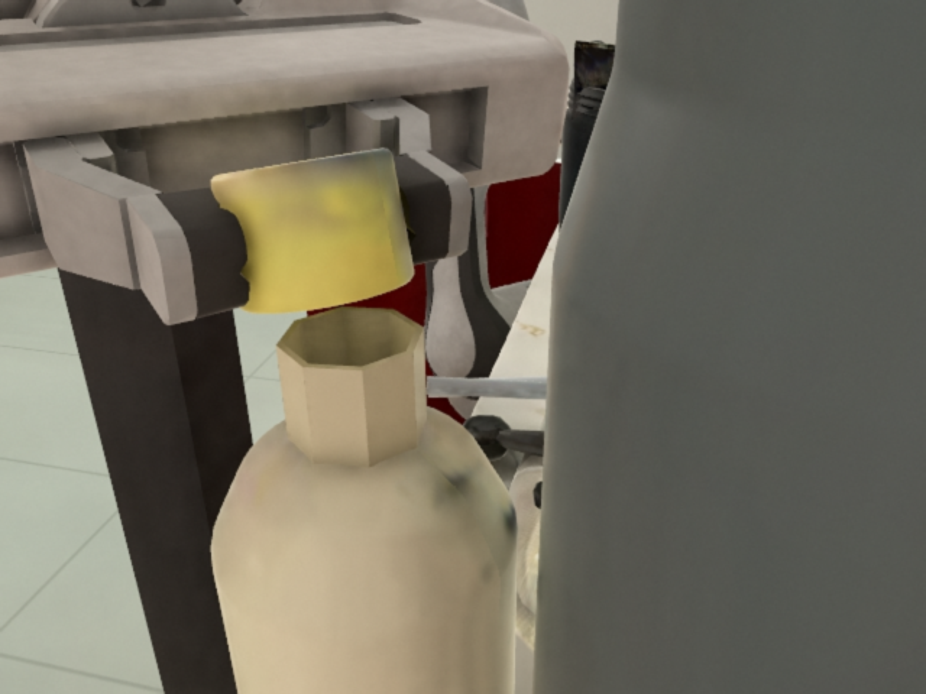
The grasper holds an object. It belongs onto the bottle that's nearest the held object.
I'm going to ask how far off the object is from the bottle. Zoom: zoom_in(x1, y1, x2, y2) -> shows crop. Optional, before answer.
zoom_in(150, 60, 510, 420)
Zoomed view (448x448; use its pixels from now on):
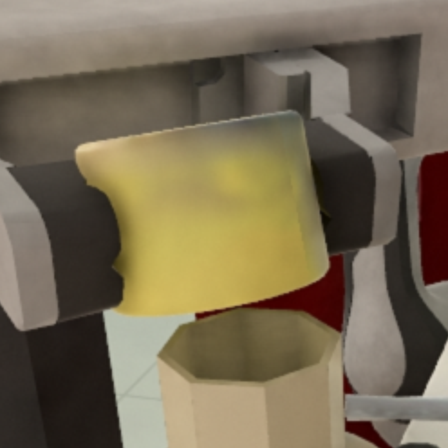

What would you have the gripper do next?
Swing the object's upper end 6.4° right and 13.8° to the near side, pivoting on its leading end. Move the object 3.7 mm right and 4.2 mm to the near side. Then push it straight on.
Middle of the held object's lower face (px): (222, 290)
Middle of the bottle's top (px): (251, 344)
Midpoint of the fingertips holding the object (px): (232, 244)
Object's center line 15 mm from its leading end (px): (202, 193)
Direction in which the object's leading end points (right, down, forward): [0.15, 0.96, 0.25]
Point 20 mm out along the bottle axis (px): (241, 221)
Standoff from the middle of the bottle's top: 7.5 mm
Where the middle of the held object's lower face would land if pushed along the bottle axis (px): (226, 334)
